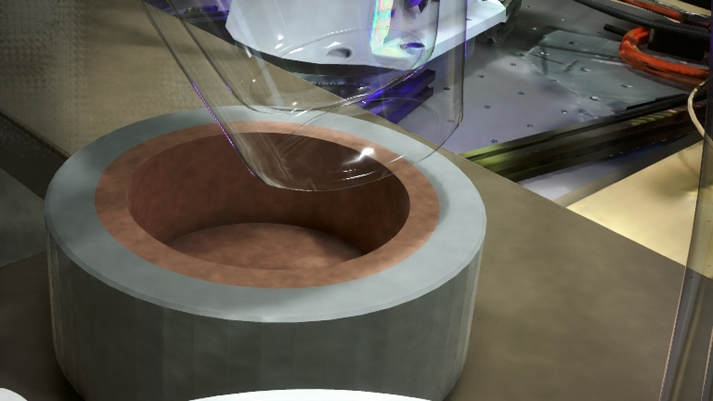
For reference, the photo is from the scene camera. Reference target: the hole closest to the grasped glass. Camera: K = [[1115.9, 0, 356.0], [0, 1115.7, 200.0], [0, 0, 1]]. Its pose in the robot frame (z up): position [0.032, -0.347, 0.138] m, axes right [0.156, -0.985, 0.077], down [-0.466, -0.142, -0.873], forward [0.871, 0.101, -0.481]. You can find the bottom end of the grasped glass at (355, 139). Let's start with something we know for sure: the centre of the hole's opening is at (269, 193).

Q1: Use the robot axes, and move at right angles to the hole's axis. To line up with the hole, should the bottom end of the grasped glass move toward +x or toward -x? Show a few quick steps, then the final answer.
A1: Move to the right ≈ -17.4 mm, along [0.16, -0.99, 0.00]
Move further from the camera ≈ -5.1 mm, along [0.99, 0.16, 0.00]
x: -17.4 × 0.16 + -5.1 × 0.99 = -7.8 mm
So: -x
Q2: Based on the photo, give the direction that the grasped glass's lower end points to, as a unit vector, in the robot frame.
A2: [0.05, -0.30, -0.95]
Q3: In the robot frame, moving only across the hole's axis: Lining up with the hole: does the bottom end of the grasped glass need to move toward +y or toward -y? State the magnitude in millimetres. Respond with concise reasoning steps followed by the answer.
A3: Move to the right ≈ -17.4 mm, along [0.16, -0.99, 0.00]
Move further from the camera ≈ -5.1 mm, along [0.99, 0.16, 0.00]
y: -17.4 × -0.99 + -5.1 × 0.16 = 16.4 mm
So: 16.4 mm +y
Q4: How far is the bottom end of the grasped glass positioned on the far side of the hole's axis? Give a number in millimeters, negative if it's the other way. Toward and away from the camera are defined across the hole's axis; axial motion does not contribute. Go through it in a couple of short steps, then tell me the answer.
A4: Lower end at (355, 139), hole at (269, 193)
Gap along the axis ≈ 11.5 mm
Pushed straight in, it lands at (351, 187)
Its miss has a component of 11.3 px further from the camera
Scale that way ≈ 2.22 px/mm
Offset = 11.3 / 2.22 = 5.1 mm
So: 5.1
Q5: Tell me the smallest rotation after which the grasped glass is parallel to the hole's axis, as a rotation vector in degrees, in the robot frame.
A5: [18, 3, 0]
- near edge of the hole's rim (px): (259, 269)
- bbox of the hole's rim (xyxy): [126, 132, 409, 269]
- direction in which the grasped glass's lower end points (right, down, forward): [0.23, 0.85, 0.47]
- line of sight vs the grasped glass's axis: 65 degrees
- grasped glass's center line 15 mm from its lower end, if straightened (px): (361, 74)
